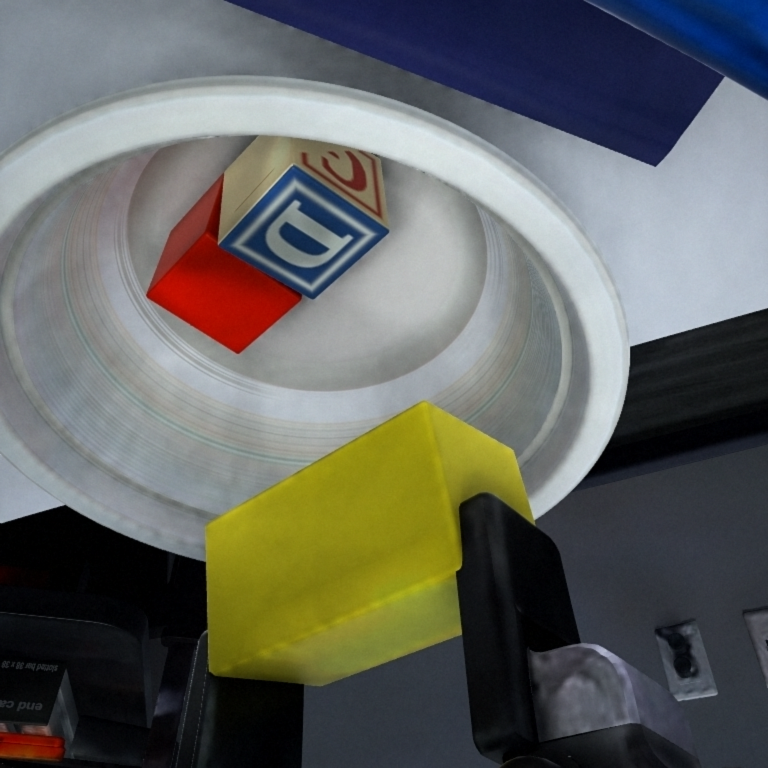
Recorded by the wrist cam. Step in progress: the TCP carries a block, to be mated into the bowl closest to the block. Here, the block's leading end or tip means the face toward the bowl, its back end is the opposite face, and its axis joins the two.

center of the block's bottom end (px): (356, 486)
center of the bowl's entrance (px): (286, 410)
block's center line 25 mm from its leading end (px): (375, 616)
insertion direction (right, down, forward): [0.02, -0.72, 0.69]
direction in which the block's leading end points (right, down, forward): [-0.16, -0.82, 0.55]
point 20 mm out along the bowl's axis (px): (276, 479)
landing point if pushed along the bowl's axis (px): (362, 368)

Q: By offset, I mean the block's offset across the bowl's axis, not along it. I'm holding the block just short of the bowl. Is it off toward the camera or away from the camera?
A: It's off toward the camera.

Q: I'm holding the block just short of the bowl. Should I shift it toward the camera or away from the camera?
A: I should shift it away from the camera.

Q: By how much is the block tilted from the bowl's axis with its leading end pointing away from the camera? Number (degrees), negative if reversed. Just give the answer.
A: -8

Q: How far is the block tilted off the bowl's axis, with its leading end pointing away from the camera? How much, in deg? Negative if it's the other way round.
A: -8

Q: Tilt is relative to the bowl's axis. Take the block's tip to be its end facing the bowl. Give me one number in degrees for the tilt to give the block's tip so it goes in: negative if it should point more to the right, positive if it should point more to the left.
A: -11°

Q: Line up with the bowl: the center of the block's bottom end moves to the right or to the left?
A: left
